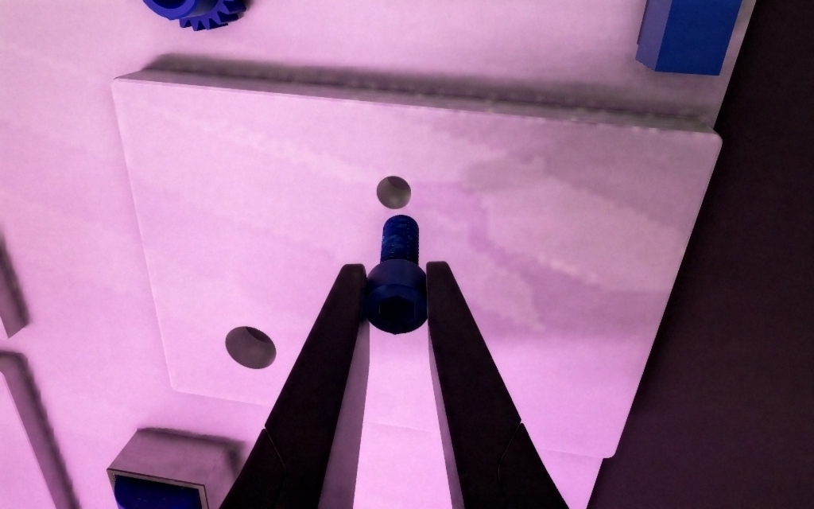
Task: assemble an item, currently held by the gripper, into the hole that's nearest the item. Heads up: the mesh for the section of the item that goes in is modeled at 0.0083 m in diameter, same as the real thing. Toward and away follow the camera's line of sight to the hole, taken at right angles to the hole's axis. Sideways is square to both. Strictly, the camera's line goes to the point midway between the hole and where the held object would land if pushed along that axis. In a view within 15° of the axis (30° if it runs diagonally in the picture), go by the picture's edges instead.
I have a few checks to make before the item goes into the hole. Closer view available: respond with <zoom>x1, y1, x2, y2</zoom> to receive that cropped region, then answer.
<zoom>340, 150, 510, 320</zoom>
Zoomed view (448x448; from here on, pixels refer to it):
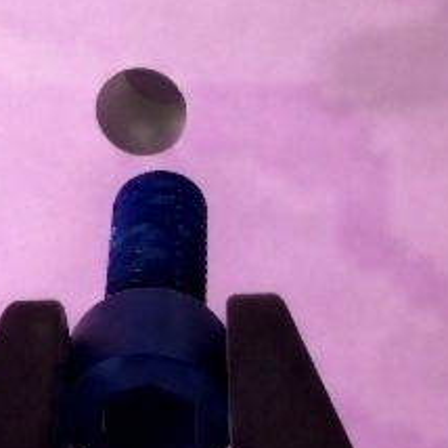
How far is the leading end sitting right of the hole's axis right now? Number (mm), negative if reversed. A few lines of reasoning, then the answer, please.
Leading end at [160, 206], hole at [141, 112]
Gap along the axis ≈ 16.9 mm
Pushed straight in, it lands at [187, 134]
Its miss has a component of 50.3 px right
Scale that way ≈ 10.16 px/mm
Offset = 50.3 / 10.16 = 5.0 mm
=> 5.0
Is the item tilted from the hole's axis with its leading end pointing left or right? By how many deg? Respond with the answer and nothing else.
9° left
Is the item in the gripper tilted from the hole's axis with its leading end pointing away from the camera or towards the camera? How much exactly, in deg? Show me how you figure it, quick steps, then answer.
Leading end at [160, 206]
20 mm back along its center line: [150, 348]
If it were straight, that would be at [118, 319]
The difference has a component of 17.7 px away from the camera
At about 11.17 px/mm, that's 17.7 / 11.17 = 1.6 mm
Its tail end leans asin(1.6 / 20) = 5° that way, so its leading end points towards the camera
=> 5° towards
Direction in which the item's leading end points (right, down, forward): [0.03, -0.58, 0.81]
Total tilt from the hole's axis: 10°
